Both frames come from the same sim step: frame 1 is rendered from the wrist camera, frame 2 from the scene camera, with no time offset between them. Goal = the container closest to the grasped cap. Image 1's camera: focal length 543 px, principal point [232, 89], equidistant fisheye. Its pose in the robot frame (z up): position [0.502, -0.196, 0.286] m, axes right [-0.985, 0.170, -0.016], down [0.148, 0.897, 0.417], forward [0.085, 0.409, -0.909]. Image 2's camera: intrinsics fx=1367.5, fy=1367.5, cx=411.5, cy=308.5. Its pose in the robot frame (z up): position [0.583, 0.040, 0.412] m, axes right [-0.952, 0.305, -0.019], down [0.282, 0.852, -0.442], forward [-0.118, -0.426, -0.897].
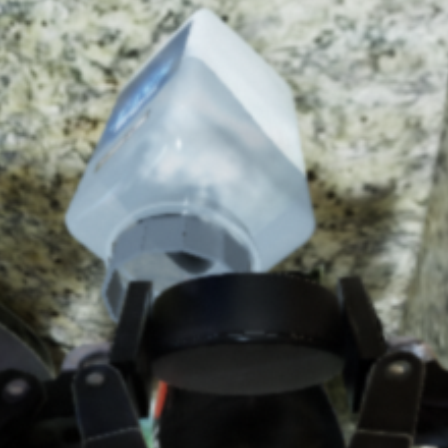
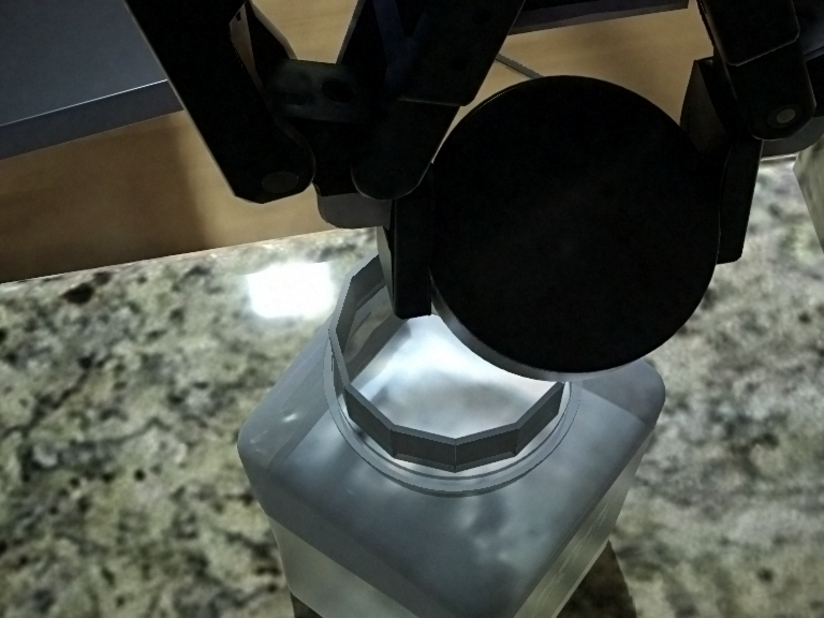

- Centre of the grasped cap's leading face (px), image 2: [557, 240]
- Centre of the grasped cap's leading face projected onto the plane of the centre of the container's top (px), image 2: [552, 269]
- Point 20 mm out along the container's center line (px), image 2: [454, 282]
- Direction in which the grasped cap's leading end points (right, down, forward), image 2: [-0.05, 0.12, 0.99]
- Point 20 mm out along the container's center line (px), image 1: [171, 351]
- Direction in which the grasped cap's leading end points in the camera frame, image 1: [0.00, -0.70, 0.72]
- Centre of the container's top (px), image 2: [453, 328]
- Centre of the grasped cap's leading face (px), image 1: [246, 312]
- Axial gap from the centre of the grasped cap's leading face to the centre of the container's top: 12.2 mm
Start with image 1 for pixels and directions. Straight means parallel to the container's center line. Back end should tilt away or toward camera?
toward
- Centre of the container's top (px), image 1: [177, 303]
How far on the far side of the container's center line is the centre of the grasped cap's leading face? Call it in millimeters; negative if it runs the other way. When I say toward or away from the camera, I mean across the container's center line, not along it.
-11.6
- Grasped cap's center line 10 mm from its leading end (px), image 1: [246, 343]
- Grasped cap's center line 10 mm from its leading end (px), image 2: [565, 231]
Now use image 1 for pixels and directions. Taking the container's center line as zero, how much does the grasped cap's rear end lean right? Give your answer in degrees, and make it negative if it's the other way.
2
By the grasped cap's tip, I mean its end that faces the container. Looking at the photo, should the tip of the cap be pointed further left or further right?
It should be pointed further right.
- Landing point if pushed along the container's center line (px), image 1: [246, 283]
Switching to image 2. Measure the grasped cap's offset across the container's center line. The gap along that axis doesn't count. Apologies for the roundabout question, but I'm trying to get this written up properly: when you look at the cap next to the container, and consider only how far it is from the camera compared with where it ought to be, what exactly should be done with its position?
Move it closer to the camera
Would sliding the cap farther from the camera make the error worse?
Yes
